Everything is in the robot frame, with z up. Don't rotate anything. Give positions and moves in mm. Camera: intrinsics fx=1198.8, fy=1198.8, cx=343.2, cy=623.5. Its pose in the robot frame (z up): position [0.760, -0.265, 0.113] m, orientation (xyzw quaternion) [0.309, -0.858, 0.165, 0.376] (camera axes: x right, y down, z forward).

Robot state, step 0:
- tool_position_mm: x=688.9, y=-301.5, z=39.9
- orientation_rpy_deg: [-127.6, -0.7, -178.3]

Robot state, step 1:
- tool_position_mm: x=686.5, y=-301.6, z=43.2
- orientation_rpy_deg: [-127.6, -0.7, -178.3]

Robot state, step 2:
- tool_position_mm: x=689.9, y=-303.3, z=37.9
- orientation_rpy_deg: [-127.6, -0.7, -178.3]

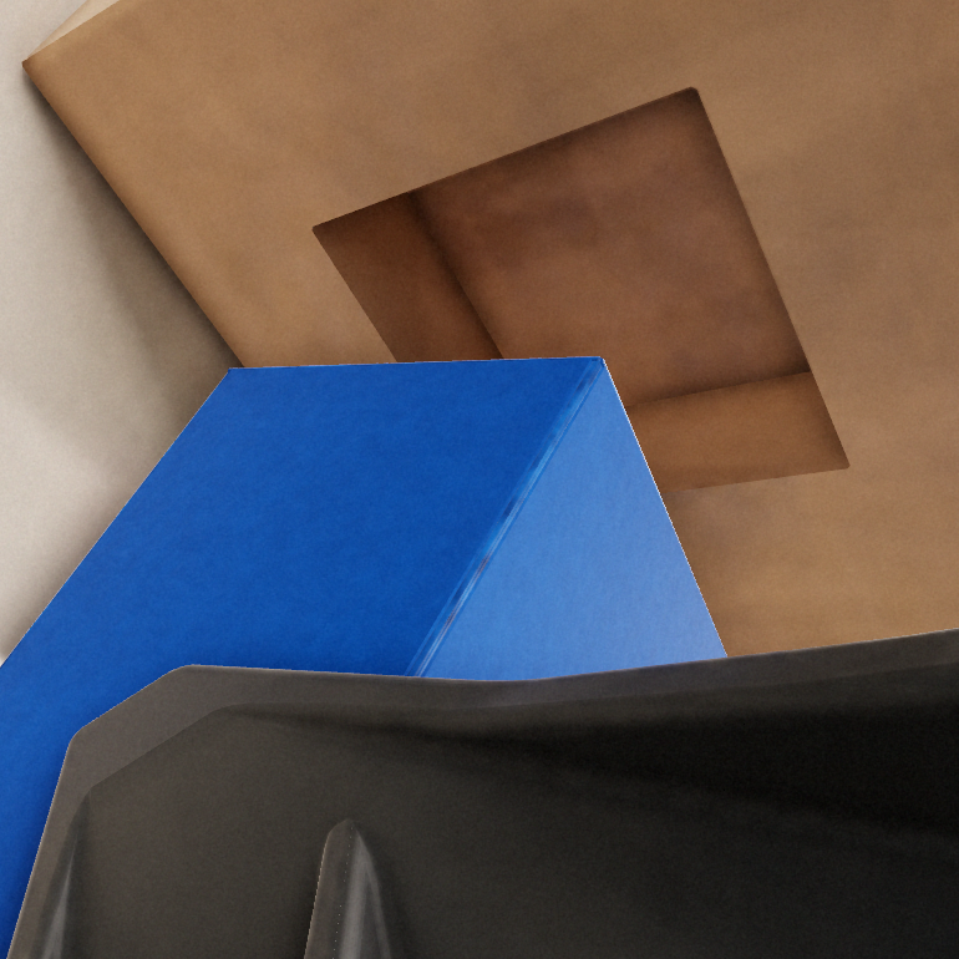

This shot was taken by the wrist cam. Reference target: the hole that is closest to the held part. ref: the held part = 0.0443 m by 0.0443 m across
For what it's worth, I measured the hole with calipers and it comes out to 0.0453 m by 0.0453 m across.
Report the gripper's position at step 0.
x=688.9, y=-301.5, z=39.9
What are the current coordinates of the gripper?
x=689.9, y=-303.3, z=37.9
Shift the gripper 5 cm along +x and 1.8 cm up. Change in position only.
x=50.0, y=0.0, z=18.0
